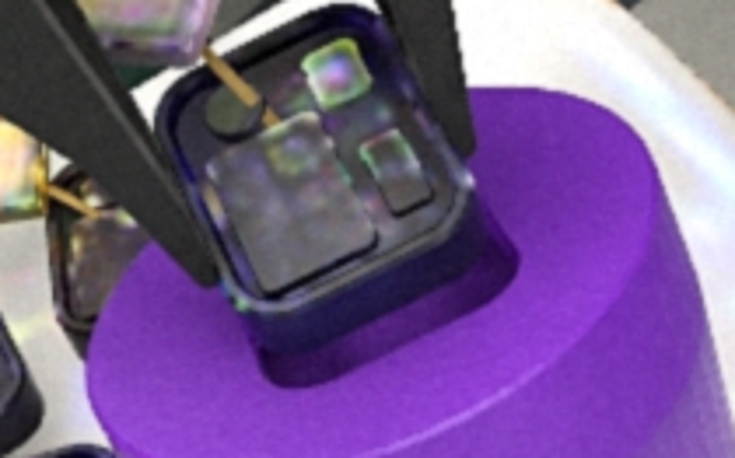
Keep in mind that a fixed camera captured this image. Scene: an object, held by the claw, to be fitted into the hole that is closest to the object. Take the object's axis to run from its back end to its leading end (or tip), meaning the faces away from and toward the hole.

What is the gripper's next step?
Tilt the object's back end 26° away from the viewer, pivoting on its leading end. Then push it straight in.
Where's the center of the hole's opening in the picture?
[362, 262]
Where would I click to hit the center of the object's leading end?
[328, 195]
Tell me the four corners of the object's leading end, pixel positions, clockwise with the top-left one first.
[160, 137], [384, 26], [511, 257], [268, 378]
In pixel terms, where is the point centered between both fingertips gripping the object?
[335, 209]
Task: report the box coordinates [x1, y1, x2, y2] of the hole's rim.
[207, 134, 538, 408]
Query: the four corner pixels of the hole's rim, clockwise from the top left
[207, 246], [438, 134], [538, 280], [275, 408]
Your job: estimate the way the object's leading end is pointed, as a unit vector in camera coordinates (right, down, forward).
[0.26, 0.53, 0.81]
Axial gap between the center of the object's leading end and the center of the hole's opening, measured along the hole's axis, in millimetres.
13.5 mm
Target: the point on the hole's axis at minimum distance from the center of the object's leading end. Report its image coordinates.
[331, 194]
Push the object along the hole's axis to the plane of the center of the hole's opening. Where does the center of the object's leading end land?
[360, 262]
